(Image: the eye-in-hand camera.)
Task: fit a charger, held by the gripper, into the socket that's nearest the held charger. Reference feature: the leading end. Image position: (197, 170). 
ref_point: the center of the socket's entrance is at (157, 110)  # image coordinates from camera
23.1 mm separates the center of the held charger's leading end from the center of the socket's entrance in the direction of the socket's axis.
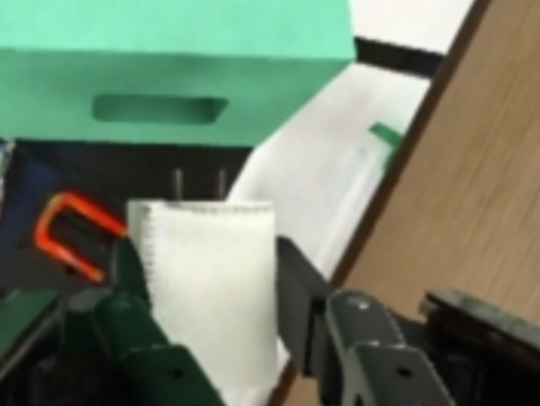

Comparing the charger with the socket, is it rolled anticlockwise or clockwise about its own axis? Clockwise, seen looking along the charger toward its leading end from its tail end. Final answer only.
Clockwise
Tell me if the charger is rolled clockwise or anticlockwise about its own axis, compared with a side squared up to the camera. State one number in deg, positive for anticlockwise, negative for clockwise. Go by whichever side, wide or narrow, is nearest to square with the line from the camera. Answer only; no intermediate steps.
-18
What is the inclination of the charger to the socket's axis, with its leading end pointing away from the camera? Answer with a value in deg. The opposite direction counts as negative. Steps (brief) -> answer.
If it were straight, the charger would be seen about 77° from end-on
It's seen about 87° from end-on
Its tail end leans 87 - 77 = 10° further from the camera, so its leading end points nearer to the camera
Answer: -10
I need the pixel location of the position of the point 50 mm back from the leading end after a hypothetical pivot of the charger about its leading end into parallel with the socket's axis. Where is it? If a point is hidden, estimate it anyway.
(202, 358)
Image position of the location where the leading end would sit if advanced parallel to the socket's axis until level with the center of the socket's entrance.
(195, 94)
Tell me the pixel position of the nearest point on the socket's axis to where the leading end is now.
(157, 180)
